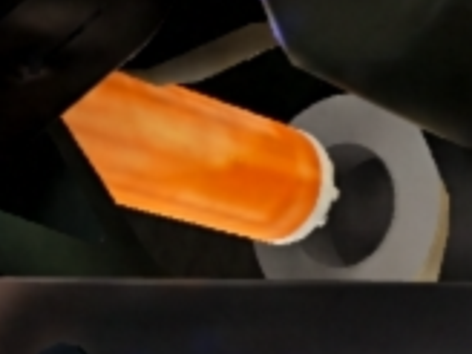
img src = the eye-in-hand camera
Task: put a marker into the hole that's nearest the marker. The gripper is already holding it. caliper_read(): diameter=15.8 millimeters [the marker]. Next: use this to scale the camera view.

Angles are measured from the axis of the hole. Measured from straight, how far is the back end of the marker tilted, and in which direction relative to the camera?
2°, away from the camera

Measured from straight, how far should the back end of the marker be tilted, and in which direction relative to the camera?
2°, toward the camera

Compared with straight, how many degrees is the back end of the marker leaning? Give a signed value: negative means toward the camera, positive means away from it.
+2°

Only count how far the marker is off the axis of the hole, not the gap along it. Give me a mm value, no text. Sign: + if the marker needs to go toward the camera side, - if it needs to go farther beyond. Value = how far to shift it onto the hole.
5
